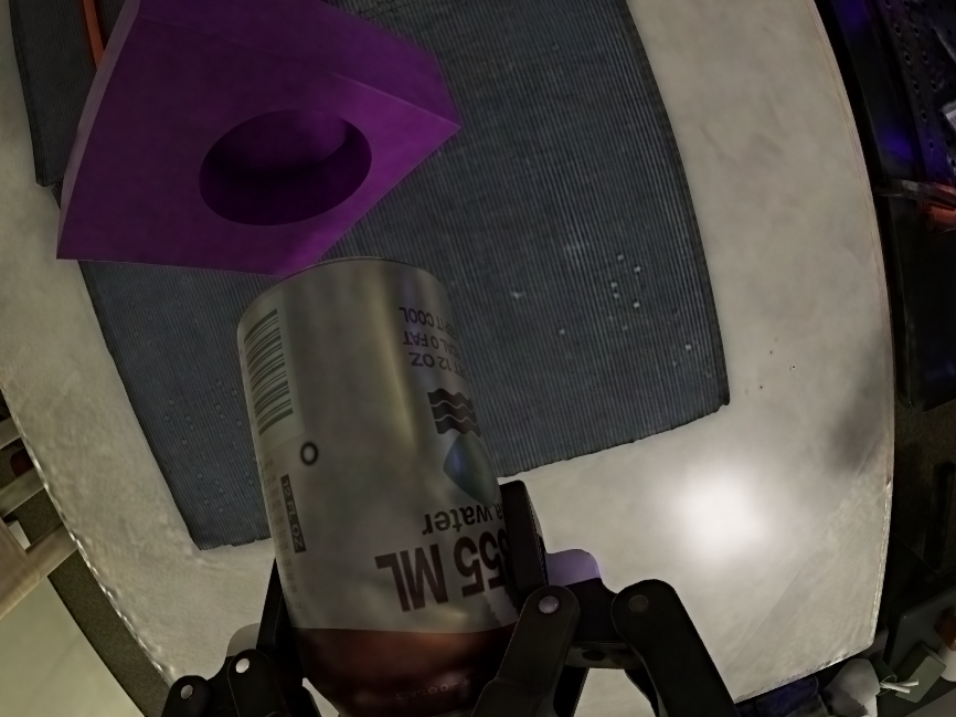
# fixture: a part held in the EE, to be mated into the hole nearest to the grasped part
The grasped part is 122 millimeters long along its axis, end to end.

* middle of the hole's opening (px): (284, 173)
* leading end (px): (338, 302)
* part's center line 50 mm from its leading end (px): (371, 454)
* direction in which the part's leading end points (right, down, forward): [-0.26, -0.93, 0.24]
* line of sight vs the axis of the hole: 50°
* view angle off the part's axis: 61°
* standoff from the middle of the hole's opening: 72.1 mm
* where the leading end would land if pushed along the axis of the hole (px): (305, 137)

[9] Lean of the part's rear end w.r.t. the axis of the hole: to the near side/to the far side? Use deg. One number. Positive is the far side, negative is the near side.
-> -4

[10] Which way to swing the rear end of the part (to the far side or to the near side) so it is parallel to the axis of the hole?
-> far side

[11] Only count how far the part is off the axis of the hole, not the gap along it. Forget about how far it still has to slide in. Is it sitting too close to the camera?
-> Yes

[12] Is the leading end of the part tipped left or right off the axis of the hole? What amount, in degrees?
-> right, 1°

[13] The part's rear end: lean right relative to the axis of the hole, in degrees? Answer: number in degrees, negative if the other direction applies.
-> -1

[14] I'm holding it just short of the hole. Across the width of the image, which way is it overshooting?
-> To the right.
